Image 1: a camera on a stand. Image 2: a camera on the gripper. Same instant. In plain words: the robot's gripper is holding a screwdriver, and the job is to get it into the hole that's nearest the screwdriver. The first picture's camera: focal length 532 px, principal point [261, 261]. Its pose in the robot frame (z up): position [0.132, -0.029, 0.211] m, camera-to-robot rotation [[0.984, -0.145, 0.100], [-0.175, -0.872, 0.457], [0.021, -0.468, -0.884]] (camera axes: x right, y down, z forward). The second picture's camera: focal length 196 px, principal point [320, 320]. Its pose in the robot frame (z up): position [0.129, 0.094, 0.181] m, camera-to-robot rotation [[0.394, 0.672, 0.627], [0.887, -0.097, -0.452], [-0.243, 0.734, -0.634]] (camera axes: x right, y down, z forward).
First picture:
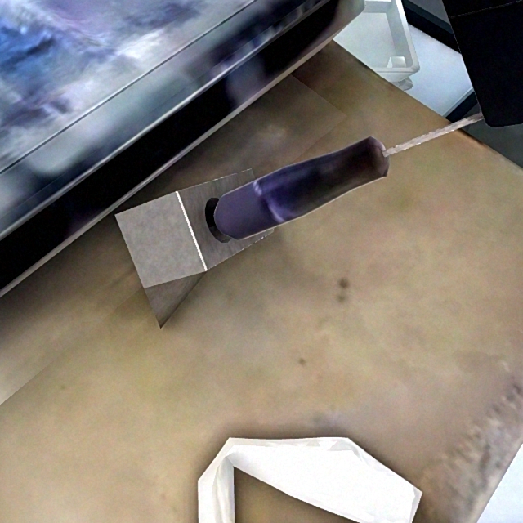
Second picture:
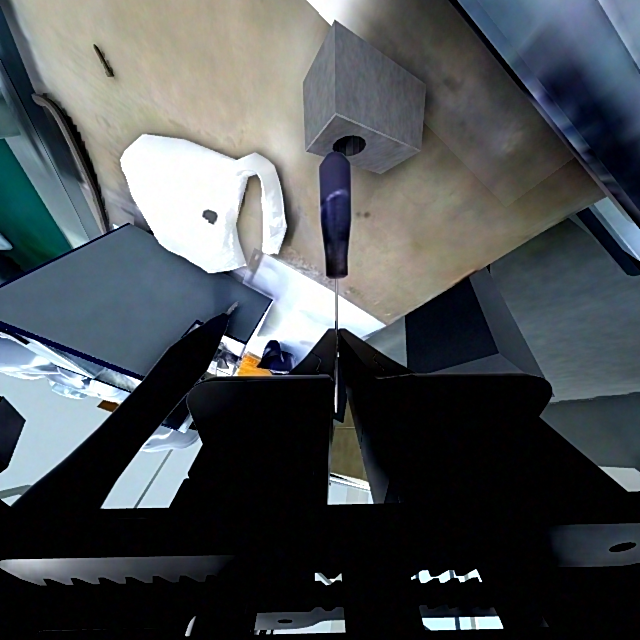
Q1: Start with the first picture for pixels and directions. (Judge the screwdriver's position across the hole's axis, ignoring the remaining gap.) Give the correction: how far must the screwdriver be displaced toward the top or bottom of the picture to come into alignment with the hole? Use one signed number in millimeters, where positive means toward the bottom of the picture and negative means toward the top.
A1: -0.7 mm
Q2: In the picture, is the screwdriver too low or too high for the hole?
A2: It's too low in the picture.
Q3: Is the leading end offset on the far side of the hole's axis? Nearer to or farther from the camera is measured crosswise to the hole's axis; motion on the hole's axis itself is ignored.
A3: no
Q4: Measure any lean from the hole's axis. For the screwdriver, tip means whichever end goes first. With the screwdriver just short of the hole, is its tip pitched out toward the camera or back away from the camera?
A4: Back away from the camera
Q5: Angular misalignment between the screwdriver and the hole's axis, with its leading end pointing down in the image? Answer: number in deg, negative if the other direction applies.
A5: +4
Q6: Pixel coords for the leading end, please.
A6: [223, 221]
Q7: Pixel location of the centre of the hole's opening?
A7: [219, 220]
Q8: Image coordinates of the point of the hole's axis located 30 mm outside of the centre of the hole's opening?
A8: [294, 195]
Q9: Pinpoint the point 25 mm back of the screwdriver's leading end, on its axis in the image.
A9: [285, 195]
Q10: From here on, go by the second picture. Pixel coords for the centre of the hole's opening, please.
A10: [349, 146]
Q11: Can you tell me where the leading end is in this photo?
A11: [334, 158]
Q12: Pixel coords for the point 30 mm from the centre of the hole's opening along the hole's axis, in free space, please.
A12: [348, 213]
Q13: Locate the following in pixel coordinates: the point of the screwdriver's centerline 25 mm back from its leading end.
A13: [335, 213]
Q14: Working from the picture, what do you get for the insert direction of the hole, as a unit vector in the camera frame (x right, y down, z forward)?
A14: [-0.03, -0.97, -0.23]
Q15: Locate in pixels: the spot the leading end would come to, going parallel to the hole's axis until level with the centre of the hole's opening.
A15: [334, 142]
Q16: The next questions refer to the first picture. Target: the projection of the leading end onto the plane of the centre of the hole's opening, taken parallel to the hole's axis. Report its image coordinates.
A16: [207, 226]
